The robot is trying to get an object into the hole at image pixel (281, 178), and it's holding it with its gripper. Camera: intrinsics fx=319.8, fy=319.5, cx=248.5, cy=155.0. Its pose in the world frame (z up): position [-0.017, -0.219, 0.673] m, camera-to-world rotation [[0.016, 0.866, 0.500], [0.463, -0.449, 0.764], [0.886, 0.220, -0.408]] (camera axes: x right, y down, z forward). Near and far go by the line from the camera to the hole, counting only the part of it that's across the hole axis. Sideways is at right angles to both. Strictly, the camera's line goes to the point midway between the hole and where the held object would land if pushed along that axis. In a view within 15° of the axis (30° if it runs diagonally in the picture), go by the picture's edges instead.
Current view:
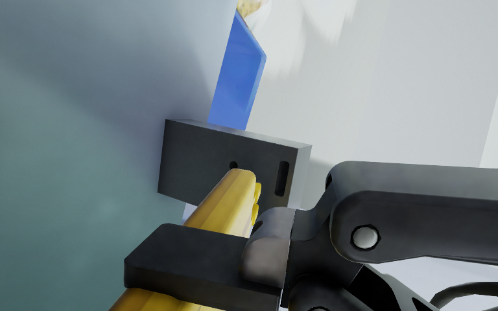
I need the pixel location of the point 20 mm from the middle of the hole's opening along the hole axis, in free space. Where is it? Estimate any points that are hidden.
(271, 183)
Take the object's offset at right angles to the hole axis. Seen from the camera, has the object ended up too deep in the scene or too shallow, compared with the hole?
Too deep
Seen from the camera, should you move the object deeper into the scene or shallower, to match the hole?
Shallower
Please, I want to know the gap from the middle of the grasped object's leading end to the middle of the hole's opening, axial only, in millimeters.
11.5 mm
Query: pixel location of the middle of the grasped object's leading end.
(257, 196)
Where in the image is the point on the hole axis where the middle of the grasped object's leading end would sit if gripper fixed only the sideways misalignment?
(276, 181)
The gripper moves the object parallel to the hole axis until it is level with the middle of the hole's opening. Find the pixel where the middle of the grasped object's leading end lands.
(263, 192)
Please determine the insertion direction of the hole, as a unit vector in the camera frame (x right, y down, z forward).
[0.44, -0.09, 0.90]
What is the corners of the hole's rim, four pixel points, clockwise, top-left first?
(280, 160), (290, 162), (283, 197), (273, 194)
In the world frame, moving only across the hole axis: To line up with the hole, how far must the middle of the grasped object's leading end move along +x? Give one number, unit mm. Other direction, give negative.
-13.6
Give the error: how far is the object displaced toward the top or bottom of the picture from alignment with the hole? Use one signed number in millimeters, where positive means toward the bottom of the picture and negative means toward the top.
+3.4 mm
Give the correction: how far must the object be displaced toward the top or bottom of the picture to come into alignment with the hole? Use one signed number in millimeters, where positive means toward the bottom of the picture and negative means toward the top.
-3.4 mm
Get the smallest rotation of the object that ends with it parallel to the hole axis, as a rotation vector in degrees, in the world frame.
[16, -6, -4]
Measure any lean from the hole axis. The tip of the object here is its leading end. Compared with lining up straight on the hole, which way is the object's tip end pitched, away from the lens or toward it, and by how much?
Away from the lens, 11°
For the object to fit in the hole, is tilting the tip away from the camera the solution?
No
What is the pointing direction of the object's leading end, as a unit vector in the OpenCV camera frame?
[0.17, -0.21, 0.96]
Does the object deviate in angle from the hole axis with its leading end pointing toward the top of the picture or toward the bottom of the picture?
up
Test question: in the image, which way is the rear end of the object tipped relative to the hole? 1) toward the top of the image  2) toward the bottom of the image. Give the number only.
2
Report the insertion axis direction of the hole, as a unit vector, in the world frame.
[0.37, 0.93, 0.00]
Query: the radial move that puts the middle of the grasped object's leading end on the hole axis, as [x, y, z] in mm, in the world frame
[-13.6, 5.5, 12.7]
